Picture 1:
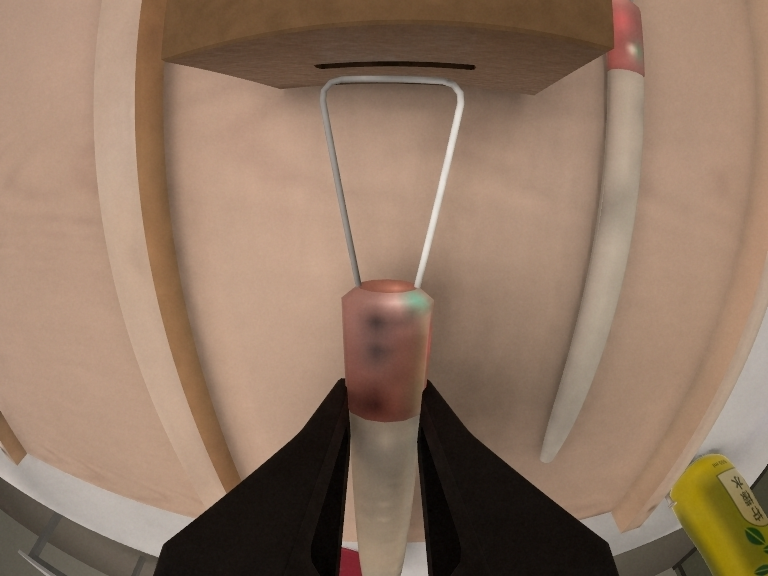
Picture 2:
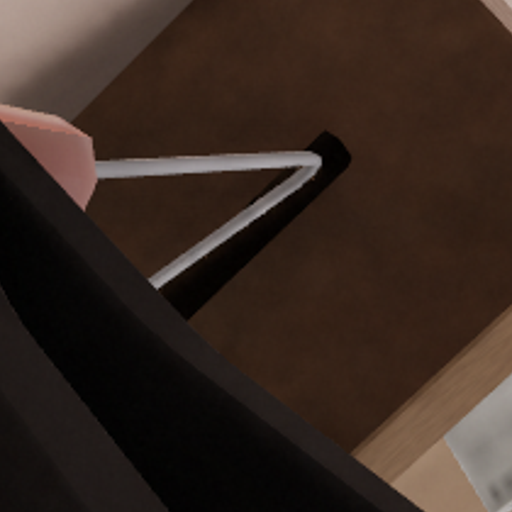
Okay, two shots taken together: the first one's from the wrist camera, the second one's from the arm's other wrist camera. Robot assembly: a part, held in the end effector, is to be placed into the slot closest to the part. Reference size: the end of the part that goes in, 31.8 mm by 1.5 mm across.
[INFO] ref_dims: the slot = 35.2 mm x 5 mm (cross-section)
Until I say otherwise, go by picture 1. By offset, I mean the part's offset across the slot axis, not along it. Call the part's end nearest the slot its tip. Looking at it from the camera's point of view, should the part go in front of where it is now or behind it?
front
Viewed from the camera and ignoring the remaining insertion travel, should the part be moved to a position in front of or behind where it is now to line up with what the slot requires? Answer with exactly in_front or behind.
in_front
